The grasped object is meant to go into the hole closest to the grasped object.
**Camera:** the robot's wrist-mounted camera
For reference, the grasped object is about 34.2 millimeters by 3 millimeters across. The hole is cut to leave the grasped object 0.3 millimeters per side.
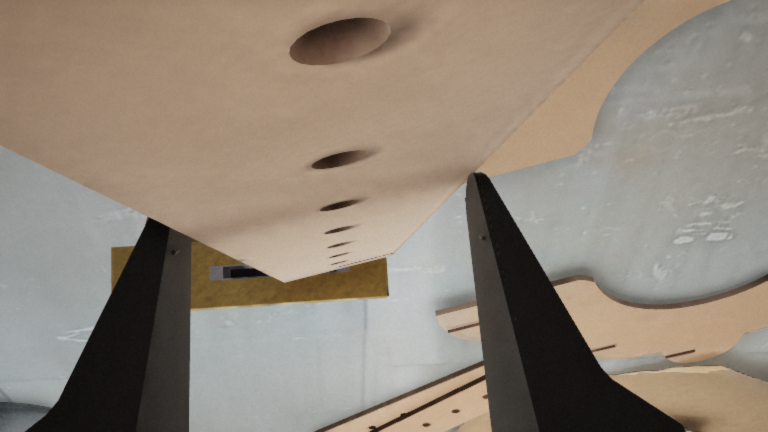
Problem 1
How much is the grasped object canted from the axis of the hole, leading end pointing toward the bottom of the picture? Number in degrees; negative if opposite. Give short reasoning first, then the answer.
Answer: Leading end at (337, 264)
50 mm back along its center line: (337, 249)
If it were straight, that would be at (331, 248)
The difference has a component of 1.5 px toward the bottom of the picture
At about 4.28 px/mm, that's 1.5 / 4.28 = 0.4 mm
Its tail end leans asin(0.4 / 50) = 0° that way
Answer: 0
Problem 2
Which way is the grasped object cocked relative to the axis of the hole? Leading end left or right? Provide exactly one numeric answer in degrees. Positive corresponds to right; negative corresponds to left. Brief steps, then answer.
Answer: Leading end at (337, 264)
50 mm back along its center line: (337, 249)
If it were straight, that would be at (331, 248)
The difference has a component of 5.4 px right
At about 4.31 px/mm, that's 5.4 / 4.31 = 1.3 mm
Its tail end leans asin(1.3 / 50) = 1° that way, so its leading end points left
Answer: -1
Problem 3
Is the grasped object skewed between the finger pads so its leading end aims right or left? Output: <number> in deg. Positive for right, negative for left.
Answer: -1
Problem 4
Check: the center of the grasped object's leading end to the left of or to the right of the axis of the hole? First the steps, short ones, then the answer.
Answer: Leading end at (337, 264), hole at (280, 269)
Gap along the axis ≈ 0.6 mm
Pushed straight in, it lands at (337, 264)
Its miss has a component of 57.5 px right
Scale that way ≈ 3.25 px/mm
Offset = 57.5 / 3.25 = 17.7 mm
Answer: Right
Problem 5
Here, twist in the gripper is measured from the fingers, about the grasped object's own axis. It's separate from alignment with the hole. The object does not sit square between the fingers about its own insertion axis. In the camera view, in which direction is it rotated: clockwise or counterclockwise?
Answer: Counterclockwise
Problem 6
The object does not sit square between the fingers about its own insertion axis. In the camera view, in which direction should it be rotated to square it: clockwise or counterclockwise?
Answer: Clockwise
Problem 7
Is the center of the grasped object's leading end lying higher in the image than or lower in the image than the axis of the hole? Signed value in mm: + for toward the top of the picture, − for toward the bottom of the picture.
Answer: +1.5
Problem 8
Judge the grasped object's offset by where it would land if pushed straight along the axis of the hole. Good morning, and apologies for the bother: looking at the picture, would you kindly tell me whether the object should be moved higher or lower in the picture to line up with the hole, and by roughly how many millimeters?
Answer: Lower, by 1.5 mm
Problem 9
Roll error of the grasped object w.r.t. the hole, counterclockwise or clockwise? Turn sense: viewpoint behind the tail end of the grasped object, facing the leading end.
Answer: Counterclockwise
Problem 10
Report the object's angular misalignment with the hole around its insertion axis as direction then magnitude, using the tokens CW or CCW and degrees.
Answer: CCW 11
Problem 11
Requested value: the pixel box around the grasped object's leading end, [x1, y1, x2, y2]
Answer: [282, 246, 392, 282]
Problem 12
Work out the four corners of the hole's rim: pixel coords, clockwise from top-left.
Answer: (222, 266), (336, 259), (336, 271), (223, 278)
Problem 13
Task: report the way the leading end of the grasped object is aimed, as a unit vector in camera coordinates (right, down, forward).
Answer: [-0.07, 0.14, 0.99]
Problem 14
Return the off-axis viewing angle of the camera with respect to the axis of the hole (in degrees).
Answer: 8°
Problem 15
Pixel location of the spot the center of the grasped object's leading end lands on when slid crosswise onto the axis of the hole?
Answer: (279, 268)
